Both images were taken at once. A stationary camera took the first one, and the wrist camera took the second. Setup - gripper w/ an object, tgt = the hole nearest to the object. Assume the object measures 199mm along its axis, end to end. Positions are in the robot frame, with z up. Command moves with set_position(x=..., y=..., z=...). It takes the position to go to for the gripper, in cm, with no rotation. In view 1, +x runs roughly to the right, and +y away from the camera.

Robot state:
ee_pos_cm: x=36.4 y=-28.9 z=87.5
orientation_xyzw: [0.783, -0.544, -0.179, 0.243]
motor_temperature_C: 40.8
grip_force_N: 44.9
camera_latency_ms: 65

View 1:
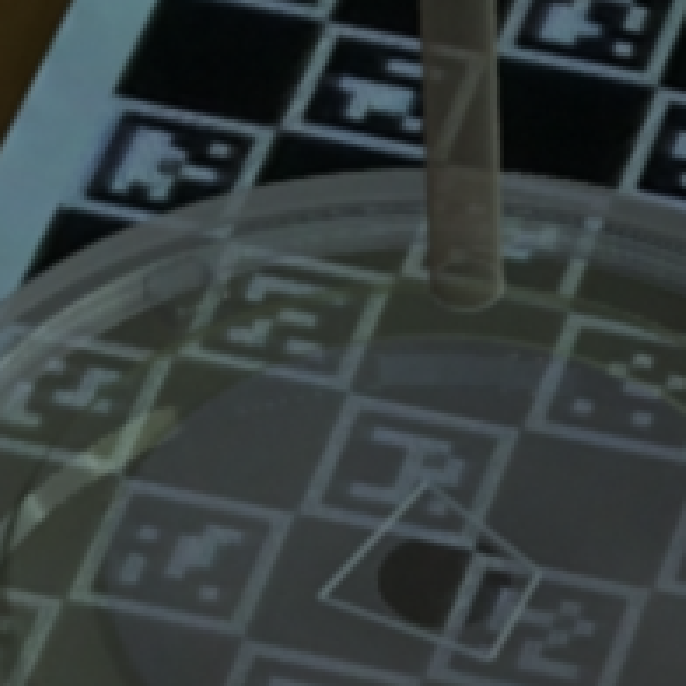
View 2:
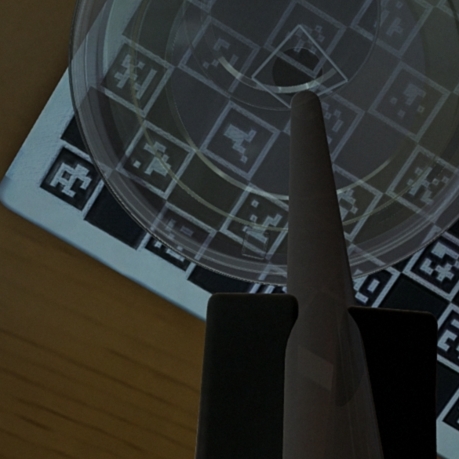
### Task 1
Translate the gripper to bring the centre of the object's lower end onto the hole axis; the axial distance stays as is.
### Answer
set_position(x=36.2, y=-29.0, z=87.5)
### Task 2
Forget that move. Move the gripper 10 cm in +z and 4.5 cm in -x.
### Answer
set_position(x=31.9, y=-28.9, z=97.5)
